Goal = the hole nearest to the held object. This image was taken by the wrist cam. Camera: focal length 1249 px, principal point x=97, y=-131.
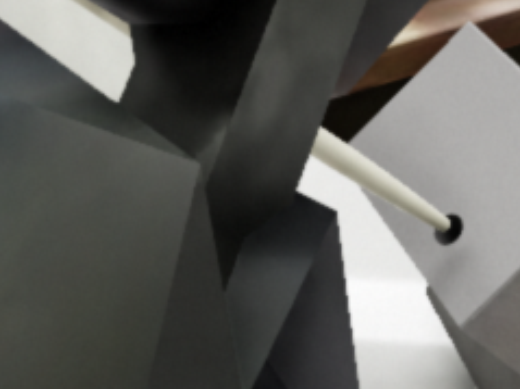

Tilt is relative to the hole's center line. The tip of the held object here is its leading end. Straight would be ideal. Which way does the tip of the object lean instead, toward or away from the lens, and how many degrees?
Away from the lens, 5.8°
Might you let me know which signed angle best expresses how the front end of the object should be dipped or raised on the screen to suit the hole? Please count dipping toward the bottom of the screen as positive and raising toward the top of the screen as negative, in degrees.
+3.5°
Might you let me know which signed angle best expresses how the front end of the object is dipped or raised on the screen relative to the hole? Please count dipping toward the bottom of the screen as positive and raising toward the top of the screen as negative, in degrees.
-3.5°
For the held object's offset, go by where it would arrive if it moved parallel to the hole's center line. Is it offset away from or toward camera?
Toward
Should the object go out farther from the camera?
Yes
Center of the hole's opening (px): x=448, y=229
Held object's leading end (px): x=445, y=225
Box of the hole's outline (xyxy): [434, 213, 463, 245]
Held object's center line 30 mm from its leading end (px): x=349, y=161
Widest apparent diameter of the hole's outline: 34 px
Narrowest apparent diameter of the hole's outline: 26 px
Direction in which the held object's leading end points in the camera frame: [0.70, 0.52, 0.49]
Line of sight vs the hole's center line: 44.9°
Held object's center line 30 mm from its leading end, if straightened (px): x=346, y=146
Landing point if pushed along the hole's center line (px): x=461, y=238
